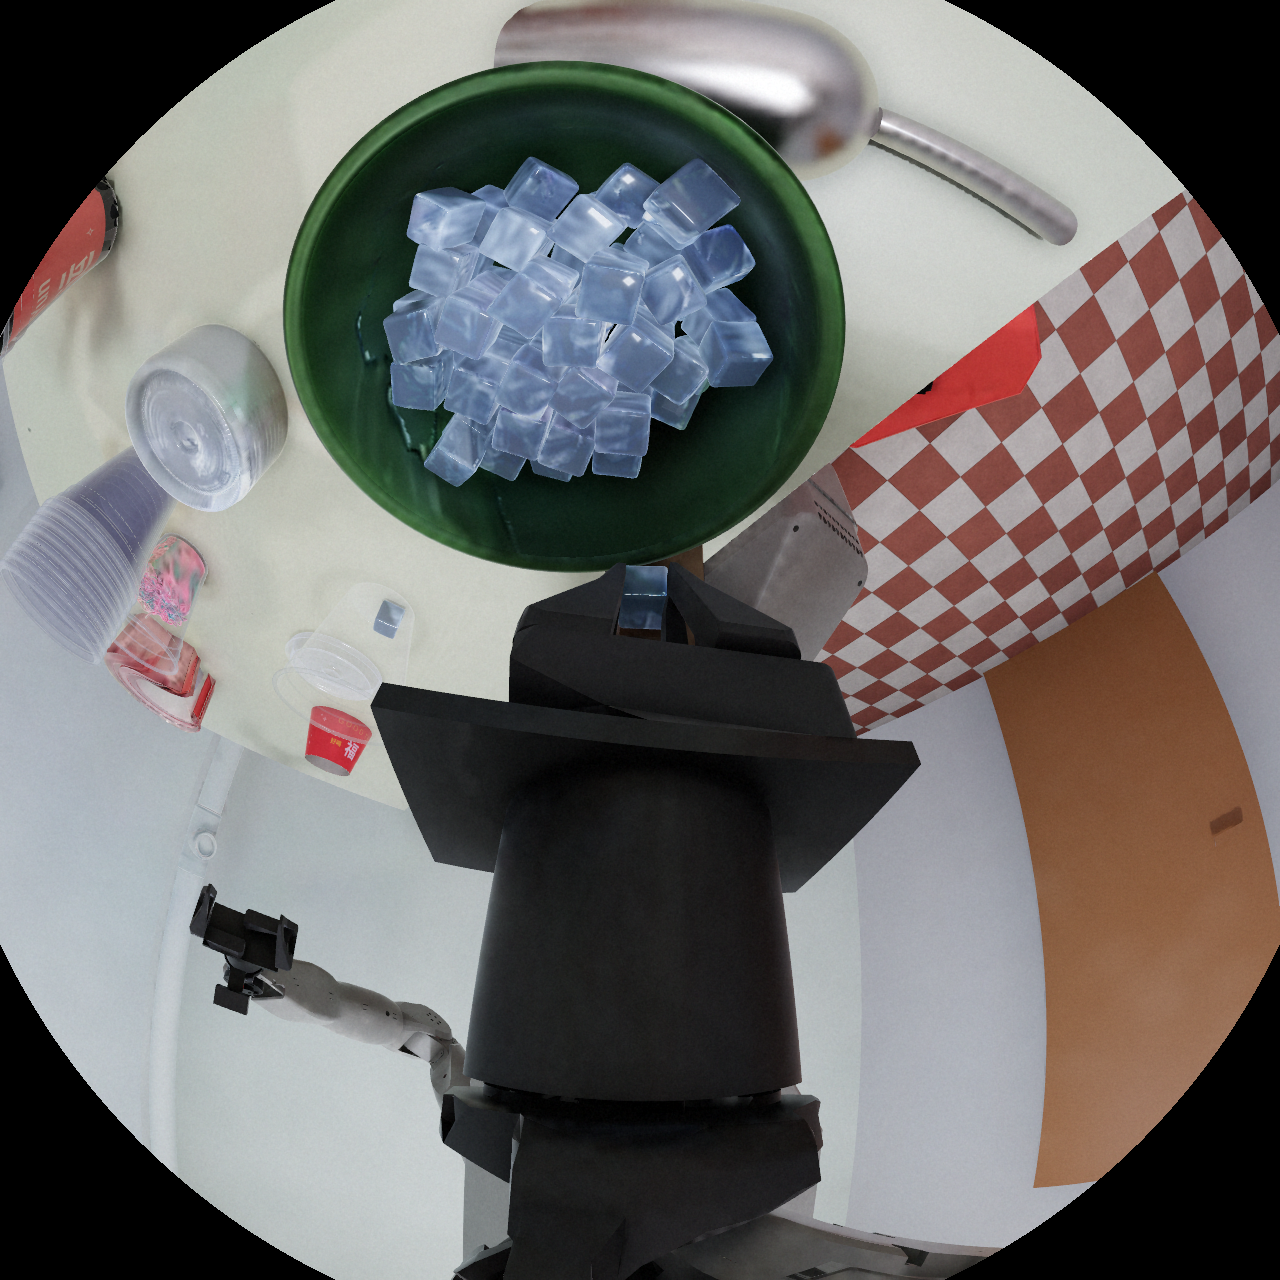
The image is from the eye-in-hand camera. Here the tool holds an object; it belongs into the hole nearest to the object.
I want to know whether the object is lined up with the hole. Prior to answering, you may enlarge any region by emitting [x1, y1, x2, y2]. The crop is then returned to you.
[600, 560, 700, 660]
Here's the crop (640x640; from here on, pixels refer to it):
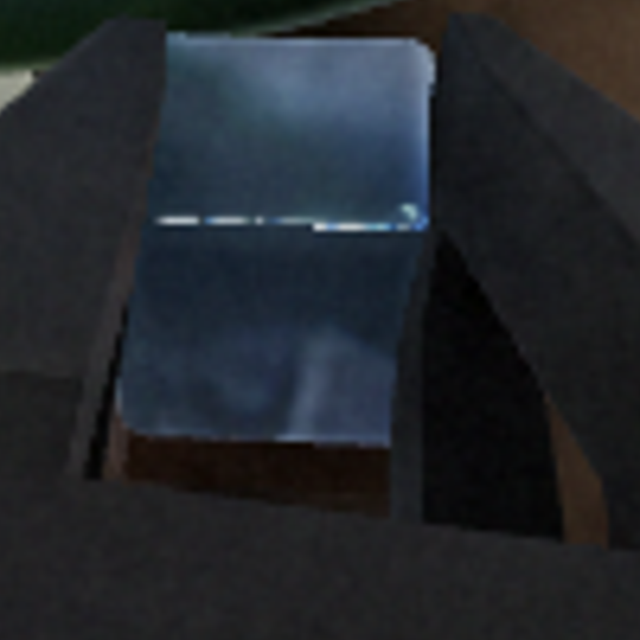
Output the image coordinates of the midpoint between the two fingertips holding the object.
(288, 114)
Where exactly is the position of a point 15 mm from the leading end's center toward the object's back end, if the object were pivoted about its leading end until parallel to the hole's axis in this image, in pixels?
(288, 176)
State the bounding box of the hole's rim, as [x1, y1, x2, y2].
[104, 238, 442, 498]
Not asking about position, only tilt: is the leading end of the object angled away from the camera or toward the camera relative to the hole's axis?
Toward
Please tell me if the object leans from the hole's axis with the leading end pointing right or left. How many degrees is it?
Right, 2°
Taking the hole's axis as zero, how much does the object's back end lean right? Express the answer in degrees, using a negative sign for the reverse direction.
-2
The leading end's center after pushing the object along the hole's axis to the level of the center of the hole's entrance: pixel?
(278, 366)
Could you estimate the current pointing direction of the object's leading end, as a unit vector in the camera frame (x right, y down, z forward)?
[0.00, 0.66, 0.75]
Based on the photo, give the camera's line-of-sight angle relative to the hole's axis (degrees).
39°
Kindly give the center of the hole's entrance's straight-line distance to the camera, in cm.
19.1 cm
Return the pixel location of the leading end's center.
(279, 345)
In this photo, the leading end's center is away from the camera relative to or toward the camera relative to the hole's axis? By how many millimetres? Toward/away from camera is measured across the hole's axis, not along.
Toward, 0.2 mm
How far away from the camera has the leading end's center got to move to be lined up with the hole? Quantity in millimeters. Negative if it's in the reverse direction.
0.2
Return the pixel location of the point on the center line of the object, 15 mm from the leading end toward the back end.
(280, 161)
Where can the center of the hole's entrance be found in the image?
(278, 363)
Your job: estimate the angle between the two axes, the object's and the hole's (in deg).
5°
